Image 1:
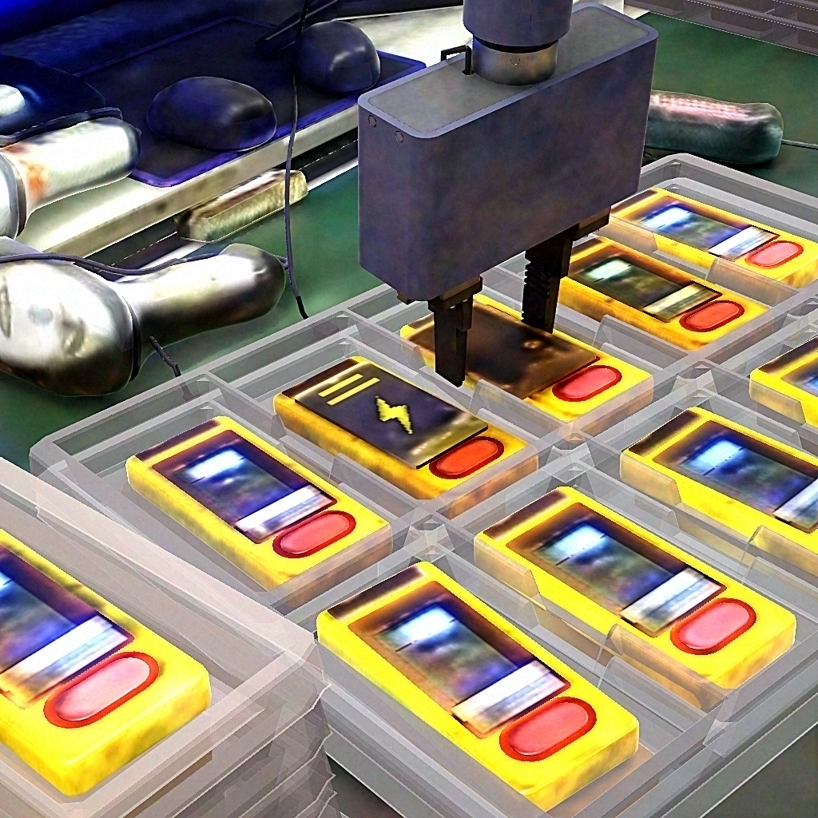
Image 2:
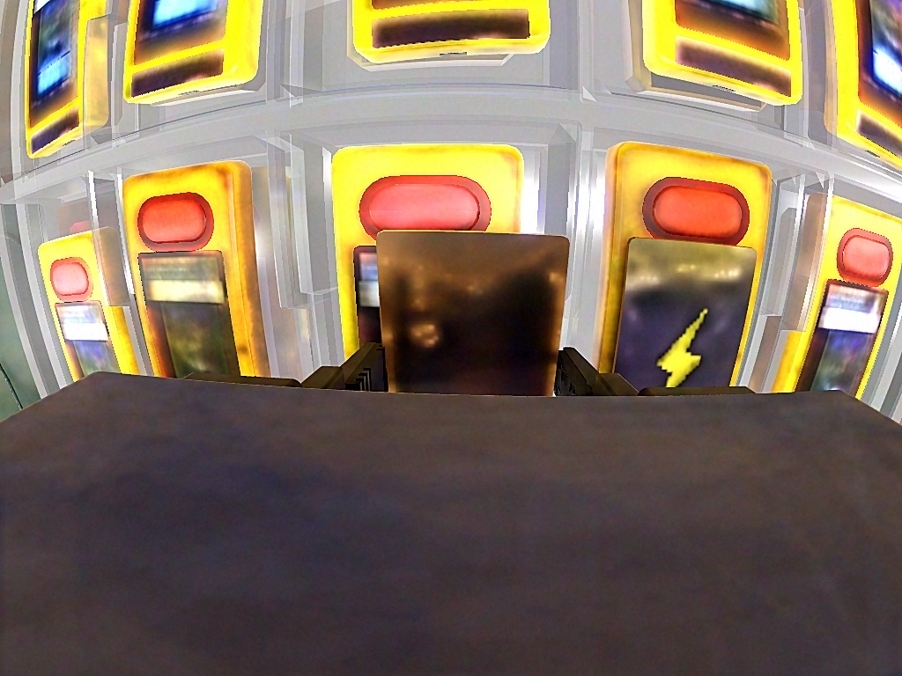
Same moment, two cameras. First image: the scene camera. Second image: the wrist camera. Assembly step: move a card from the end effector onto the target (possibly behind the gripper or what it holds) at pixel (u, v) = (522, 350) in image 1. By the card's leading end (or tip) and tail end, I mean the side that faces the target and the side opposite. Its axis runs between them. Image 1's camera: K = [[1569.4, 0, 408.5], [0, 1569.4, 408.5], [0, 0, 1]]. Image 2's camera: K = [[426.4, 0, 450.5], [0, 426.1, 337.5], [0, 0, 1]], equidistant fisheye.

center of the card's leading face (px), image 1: (496, 350)
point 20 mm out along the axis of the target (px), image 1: (522, 316)
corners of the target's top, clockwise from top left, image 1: (396, 328), (476, 290), (657, 375), (576, 420)
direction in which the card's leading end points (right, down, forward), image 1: [0.07, 0.85, 0.53]
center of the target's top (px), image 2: (425, 348)
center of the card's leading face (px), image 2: (469, 367)
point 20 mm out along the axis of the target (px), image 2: (415, 377)
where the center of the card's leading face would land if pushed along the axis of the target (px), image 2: (470, 360)
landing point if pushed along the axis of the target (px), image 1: (496, 359)

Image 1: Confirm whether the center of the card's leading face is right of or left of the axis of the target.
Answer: left

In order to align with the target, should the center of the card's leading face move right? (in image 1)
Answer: yes

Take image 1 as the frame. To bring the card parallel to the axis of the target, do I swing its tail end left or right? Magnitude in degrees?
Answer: right, 1.6°

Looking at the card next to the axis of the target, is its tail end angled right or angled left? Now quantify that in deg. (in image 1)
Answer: left, 1.6°

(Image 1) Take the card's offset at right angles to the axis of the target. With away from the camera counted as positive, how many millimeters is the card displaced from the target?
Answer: -7.8 mm
